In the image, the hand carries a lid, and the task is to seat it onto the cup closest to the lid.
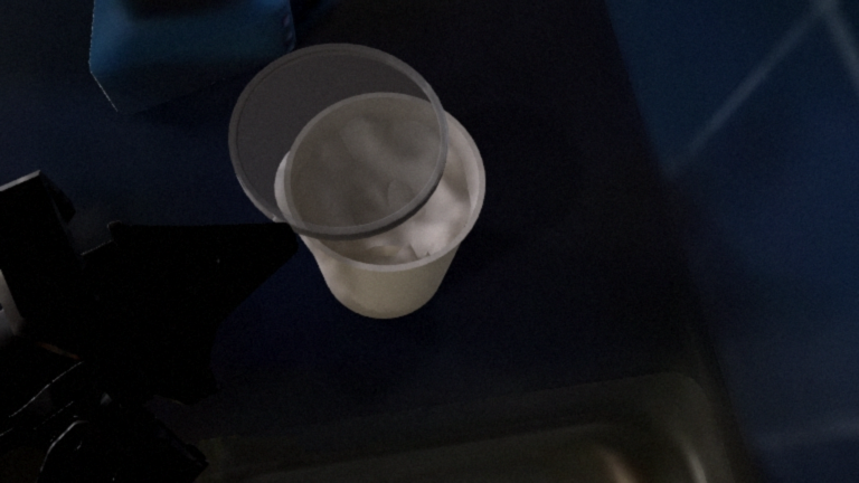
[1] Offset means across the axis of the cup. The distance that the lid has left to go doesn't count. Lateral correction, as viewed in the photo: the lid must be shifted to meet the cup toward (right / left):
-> Right

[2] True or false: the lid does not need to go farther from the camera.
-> True
